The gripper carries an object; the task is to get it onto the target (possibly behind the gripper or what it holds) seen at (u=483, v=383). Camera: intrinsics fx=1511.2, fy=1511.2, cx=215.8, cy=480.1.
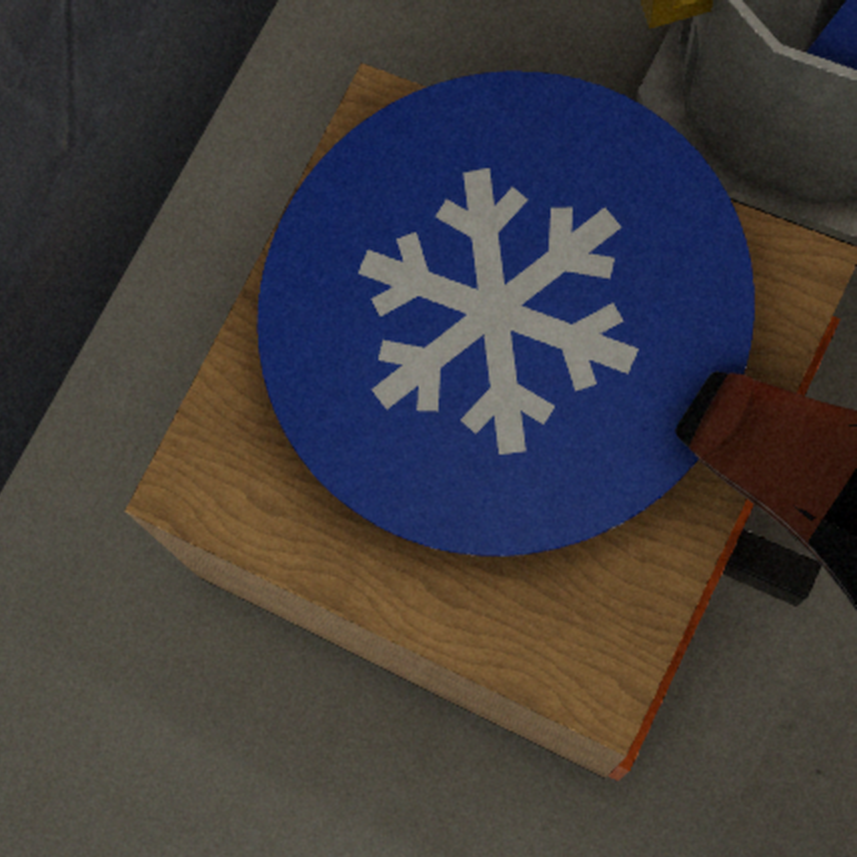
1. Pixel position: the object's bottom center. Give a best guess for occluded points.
(496, 313)

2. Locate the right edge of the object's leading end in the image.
(753, 287)

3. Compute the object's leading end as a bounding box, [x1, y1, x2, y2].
[261, 77, 752, 555]

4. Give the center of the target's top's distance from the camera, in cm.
49.0 cm

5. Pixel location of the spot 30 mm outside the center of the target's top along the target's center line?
(481, 353)

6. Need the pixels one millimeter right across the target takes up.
3.2

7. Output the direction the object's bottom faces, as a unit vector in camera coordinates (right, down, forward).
[0.29, 0.09, 0.95]

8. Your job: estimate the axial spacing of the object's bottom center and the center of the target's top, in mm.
22.4

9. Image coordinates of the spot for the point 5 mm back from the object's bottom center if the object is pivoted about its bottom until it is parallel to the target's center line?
(495, 307)

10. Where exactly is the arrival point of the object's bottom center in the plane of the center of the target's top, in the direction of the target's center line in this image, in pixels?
(497, 337)

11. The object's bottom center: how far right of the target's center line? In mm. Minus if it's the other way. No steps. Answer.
5.0

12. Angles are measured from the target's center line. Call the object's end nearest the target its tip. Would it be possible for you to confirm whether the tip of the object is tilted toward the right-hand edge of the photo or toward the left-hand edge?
It is tilted toward the right-hand edge.

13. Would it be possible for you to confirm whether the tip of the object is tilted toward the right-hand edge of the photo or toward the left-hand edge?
It is tilted toward the right-hand edge.

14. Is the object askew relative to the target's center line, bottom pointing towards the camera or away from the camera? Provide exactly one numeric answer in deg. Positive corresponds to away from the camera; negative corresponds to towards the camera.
8.2

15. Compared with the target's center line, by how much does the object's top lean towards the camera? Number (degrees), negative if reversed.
8.2

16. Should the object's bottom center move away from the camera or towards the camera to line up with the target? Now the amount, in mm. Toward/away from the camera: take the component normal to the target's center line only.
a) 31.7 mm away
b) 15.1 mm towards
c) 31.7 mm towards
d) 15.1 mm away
b

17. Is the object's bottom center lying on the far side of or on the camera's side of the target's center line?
far side
